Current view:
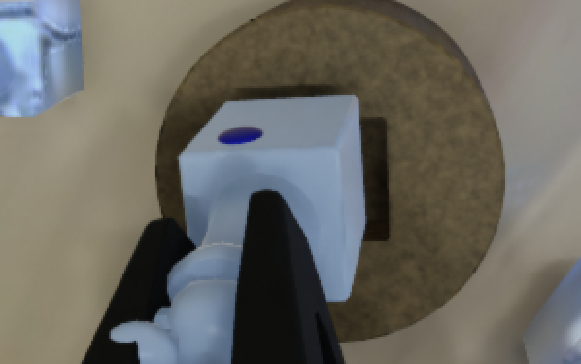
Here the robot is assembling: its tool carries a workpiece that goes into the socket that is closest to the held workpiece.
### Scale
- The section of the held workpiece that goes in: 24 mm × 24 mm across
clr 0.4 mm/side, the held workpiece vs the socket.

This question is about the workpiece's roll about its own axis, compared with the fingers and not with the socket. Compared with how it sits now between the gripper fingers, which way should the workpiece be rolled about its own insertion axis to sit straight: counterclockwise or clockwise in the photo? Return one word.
counterclockwise
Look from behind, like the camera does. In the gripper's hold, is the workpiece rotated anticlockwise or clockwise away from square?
It's rotated clockwise by 8 degrees.
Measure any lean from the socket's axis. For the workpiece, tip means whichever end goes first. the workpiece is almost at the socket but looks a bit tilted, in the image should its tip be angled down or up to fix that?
its tip should be angled down.
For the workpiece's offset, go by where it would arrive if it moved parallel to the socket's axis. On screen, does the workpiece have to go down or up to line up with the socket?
Down
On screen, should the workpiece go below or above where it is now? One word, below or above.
below
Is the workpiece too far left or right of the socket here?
left
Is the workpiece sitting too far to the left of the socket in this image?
Yes
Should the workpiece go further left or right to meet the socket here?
right
